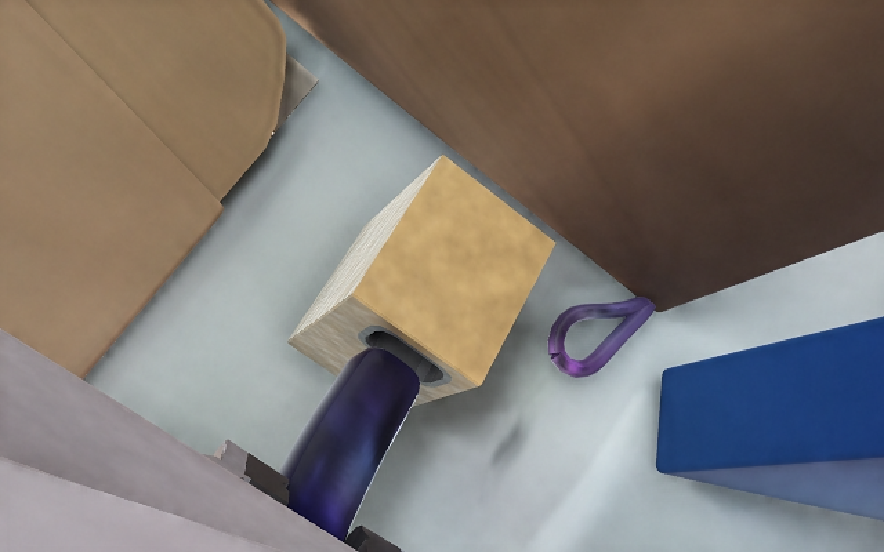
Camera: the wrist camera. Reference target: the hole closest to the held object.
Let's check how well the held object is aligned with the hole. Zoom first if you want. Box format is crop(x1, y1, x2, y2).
crop(240, 290, 500, 550)
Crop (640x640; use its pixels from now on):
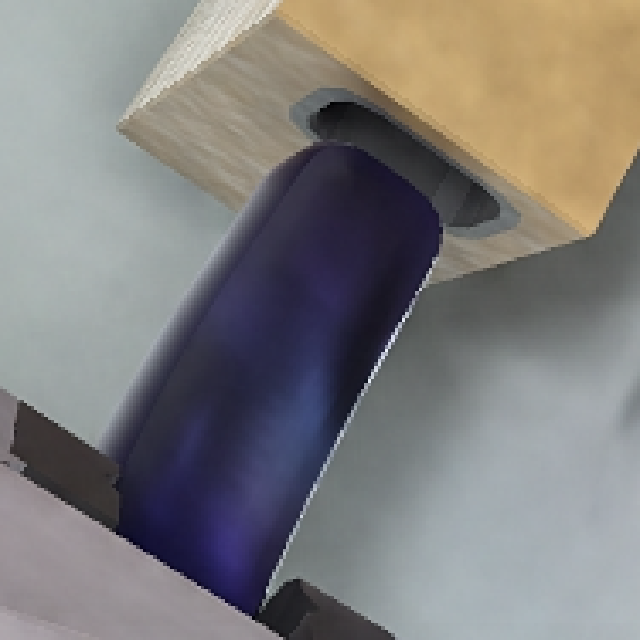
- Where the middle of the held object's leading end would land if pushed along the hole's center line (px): (386, 156)
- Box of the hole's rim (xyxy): [308, 100, 502, 228]

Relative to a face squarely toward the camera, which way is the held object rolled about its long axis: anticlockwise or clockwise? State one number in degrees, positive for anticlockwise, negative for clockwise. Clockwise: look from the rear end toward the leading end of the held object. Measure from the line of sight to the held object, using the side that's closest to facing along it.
-14

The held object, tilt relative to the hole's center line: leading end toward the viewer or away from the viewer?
Away

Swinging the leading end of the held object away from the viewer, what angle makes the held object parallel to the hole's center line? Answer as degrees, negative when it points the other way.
-4
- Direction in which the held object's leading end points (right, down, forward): [0.43, -0.75, 0.50]

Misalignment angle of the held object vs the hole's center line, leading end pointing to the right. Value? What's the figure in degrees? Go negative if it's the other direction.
-1
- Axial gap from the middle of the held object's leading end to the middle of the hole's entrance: 2 mm
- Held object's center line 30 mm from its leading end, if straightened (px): (205, 459)
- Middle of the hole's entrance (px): (403, 165)
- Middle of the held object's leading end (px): (375, 175)
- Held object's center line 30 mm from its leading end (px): (211, 457)
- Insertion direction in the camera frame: [0.46, -0.77, 0.44]
